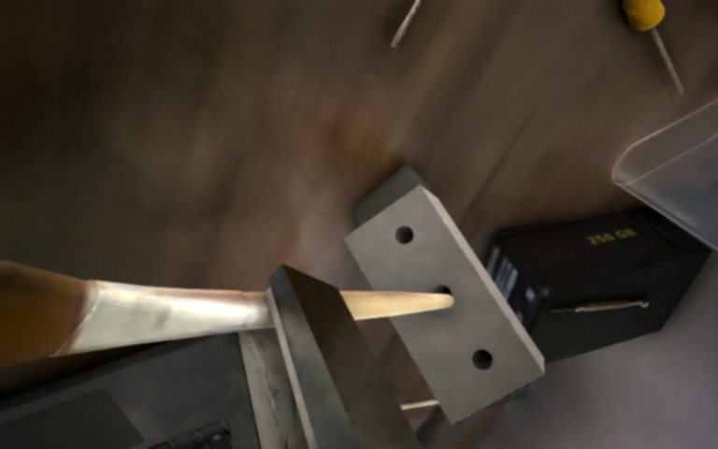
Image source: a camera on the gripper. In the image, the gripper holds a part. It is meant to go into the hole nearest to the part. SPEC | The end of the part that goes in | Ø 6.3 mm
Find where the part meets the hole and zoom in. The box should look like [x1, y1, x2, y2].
[410, 240, 510, 340]
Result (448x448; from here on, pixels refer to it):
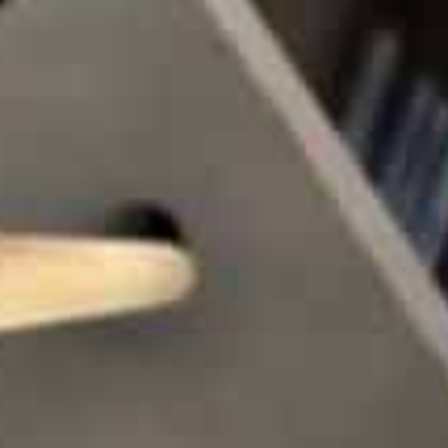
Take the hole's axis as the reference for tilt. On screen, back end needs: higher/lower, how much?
Lower, 2°
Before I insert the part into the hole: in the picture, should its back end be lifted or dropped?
Dropped
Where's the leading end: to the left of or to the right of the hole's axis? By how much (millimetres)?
Right, 4 mm
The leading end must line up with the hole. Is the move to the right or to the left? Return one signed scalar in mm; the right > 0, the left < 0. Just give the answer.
-4
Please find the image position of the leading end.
[172, 273]
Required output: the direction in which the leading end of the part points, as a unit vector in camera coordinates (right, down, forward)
[0.47, 0.12, 0.87]
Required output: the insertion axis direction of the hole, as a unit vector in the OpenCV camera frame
[0.35, 0.10, 0.93]
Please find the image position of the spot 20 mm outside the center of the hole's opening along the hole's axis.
[96, 253]
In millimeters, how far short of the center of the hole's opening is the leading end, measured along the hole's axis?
Unclear when looking along the axis: roughly 0 to 16 mm. A side view would help.
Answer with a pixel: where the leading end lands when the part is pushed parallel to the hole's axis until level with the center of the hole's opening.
[184, 269]
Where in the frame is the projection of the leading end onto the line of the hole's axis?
[125, 248]
